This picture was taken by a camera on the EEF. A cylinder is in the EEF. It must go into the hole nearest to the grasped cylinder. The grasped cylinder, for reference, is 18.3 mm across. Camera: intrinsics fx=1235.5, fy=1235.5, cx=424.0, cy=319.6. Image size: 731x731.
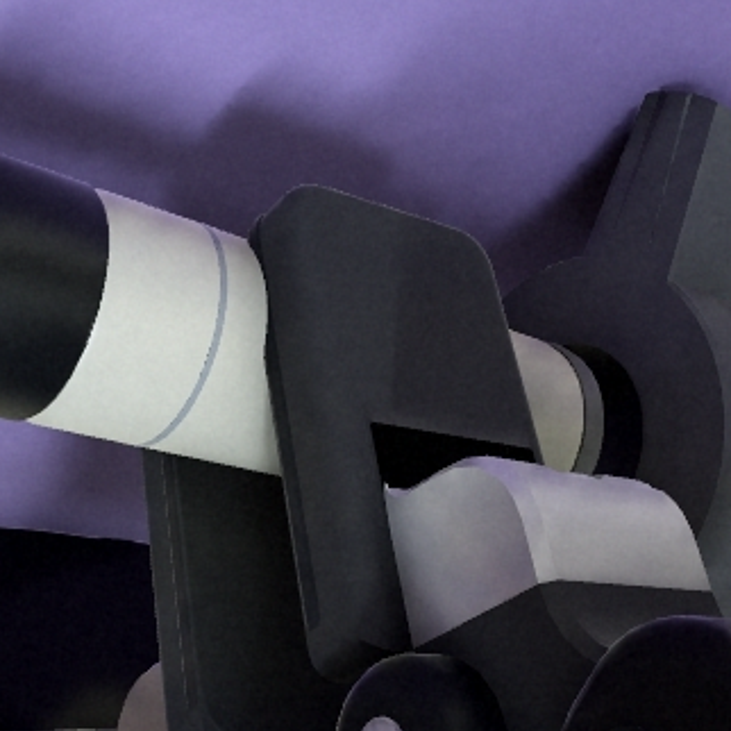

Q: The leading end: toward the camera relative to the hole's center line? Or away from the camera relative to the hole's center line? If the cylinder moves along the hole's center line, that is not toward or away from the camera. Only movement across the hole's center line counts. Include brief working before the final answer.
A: Leading end at (536, 435), hole at (565, 438)
Gap along the axis ≈ 7.2 mm
Pushed straight in, it lands at (584, 445)
Its miss has a component of 19.5 px toward the camera
Scale that way ≈ 7.33 px/mm
Offset = 19.5 / 7.33 = 2.7 mm
Answer: Toward
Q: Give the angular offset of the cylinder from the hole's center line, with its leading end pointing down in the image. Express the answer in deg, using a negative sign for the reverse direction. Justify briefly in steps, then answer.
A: Leading end at (536, 435)
50 mm back along its center line: (63, 304)
If it were straight, that would be at (69, 341)
The difference has a component of 35.2 px up in the image
At about 13.7 px/mm, that's 35.2 / 13.7 = 2.6 mm
Its rear end leans asin(2.6 / 50) = 3° that way, so its leading end points down in the image
Answer: 3
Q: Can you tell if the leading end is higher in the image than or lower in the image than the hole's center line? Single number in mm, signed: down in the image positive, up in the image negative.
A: 0.3
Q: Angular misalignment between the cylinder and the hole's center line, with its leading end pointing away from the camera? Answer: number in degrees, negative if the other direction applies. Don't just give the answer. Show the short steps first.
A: If it were straight, the cylinder would be seen about 43° from end-on
It's seen about 46° from end-on
Its rear end leans 46 - 43 = 3° away from the camera, so its leading end points toward the camera
Answer: -3
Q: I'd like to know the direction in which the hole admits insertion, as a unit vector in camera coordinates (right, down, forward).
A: [0.73, 0.20, 0.65]
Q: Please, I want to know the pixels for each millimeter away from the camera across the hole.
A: 7.2
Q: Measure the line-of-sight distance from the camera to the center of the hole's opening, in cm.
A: 13.0 cm
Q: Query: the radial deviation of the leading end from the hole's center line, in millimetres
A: 2.7 mm
